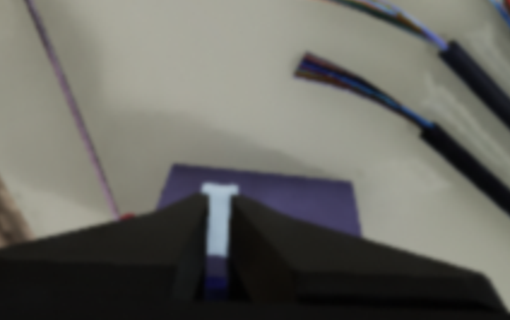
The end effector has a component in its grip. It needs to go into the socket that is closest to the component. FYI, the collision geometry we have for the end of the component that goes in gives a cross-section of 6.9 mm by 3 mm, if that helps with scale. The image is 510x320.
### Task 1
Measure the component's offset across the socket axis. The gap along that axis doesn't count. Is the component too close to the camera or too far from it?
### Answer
Too far

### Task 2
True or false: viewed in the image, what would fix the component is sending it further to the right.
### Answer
False
